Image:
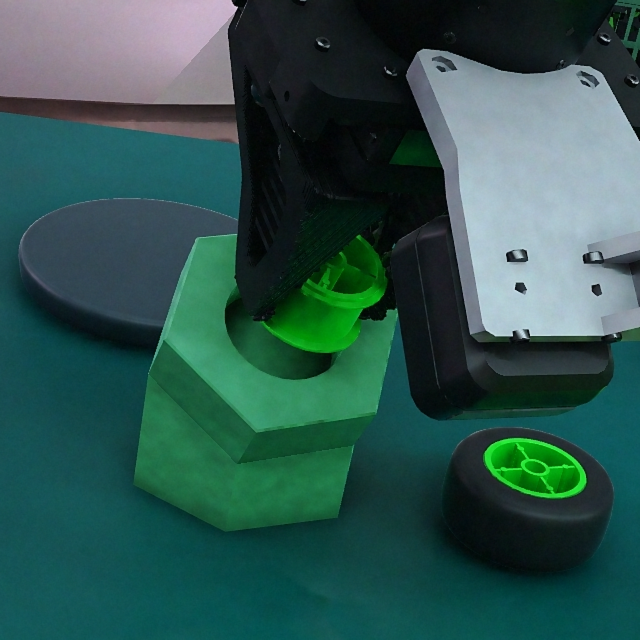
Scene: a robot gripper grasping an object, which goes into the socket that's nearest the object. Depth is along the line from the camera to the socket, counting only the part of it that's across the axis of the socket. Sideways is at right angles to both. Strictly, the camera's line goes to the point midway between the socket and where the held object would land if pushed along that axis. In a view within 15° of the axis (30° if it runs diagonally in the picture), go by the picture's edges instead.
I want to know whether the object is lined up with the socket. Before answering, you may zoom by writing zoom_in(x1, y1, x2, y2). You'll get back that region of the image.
zoom_in(120, 190, 380, 450)
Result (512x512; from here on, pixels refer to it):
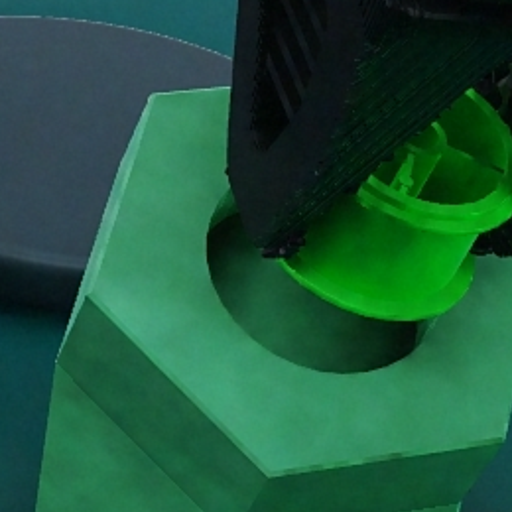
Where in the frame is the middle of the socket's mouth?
(326, 263)
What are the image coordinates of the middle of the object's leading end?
(357, 236)
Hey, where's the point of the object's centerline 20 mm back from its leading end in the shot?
(413, 140)
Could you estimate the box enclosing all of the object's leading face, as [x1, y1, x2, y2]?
[246, 149, 467, 327]
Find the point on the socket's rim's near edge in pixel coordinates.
(273, 354)
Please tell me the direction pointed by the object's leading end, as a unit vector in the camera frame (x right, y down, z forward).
[-0.39, 0.66, 0.64]
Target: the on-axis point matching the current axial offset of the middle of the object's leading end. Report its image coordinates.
(341, 238)
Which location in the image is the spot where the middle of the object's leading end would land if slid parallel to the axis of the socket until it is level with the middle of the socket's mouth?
(343, 261)
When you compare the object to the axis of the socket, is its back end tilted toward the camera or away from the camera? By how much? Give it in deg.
away, 15°
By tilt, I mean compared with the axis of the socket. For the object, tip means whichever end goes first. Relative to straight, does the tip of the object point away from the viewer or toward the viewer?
toward
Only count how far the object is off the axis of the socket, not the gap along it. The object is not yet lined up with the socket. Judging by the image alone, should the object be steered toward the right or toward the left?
Toward the left
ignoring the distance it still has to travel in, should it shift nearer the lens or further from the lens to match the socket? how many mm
nearer the lens, 1.8 mm
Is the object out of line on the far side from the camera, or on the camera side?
On the far side from the camera, 1.8 mm.
